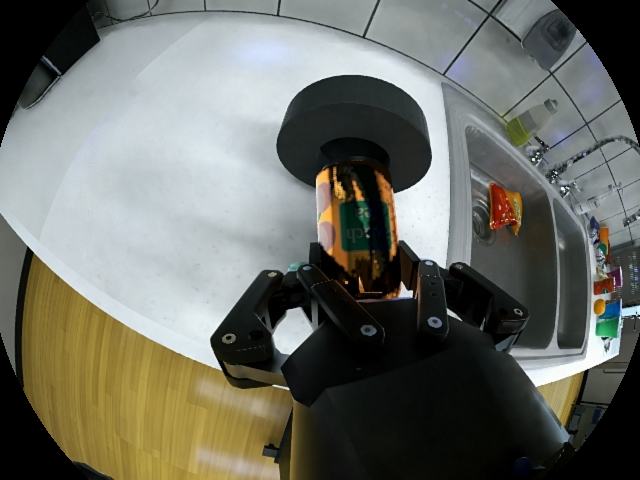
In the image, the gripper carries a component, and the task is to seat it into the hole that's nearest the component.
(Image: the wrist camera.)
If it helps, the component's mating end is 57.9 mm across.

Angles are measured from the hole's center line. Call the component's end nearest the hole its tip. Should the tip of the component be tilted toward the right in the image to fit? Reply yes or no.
yes
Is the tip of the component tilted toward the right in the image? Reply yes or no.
no
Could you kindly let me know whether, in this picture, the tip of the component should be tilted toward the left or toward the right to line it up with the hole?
The tip should be tilted toward the right.
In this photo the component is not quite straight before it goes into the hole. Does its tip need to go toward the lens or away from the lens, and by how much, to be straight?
Away from the lens, 8°
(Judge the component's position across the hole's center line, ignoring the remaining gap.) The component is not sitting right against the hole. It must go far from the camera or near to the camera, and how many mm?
Near to the camera, by 3 mm.
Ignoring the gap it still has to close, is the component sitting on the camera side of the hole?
No
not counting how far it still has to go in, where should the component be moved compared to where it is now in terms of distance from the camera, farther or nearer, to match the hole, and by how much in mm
nearer, 3 mm
